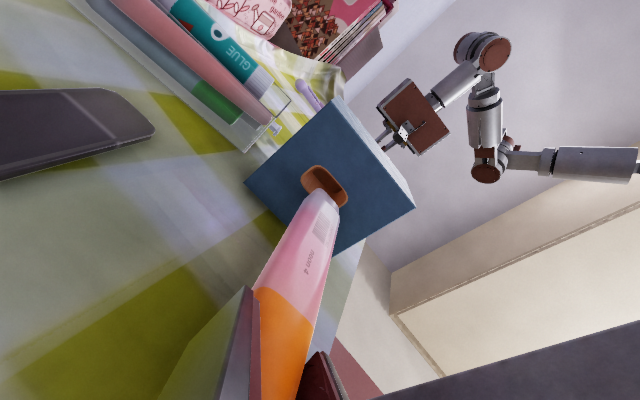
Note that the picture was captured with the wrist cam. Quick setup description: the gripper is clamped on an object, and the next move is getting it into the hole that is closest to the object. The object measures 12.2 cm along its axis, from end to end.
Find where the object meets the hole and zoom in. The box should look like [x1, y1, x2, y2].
[240, 130, 420, 310]
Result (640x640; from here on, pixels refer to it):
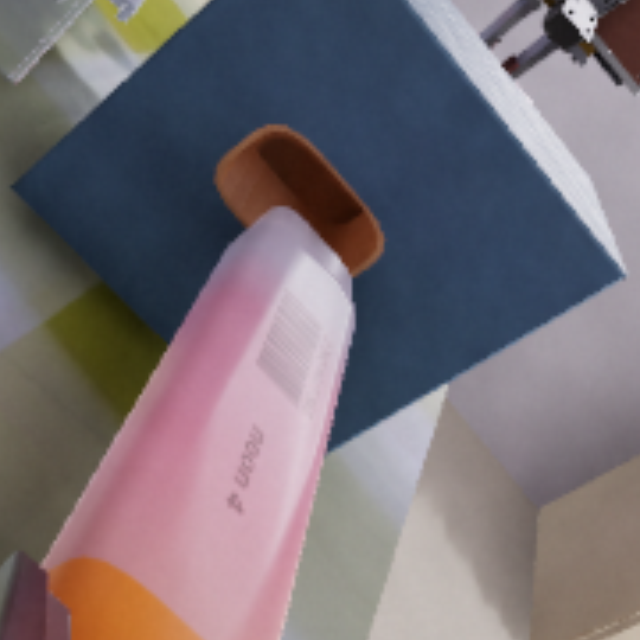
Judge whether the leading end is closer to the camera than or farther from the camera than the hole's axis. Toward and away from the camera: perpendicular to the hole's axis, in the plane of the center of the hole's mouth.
farther
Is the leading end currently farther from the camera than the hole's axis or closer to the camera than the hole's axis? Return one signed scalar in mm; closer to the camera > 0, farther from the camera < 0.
-5
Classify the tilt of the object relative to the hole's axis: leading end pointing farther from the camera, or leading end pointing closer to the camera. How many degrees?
closer, 1°
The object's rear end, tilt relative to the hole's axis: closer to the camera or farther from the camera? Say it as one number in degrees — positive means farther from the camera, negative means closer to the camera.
1
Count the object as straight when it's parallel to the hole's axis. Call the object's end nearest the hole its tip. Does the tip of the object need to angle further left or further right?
Further left
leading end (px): [303, 255]
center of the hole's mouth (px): [299, 210]
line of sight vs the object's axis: 29°
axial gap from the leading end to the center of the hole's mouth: 7 mm
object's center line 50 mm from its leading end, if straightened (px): [249, 423]
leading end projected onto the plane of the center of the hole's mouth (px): [308, 239]
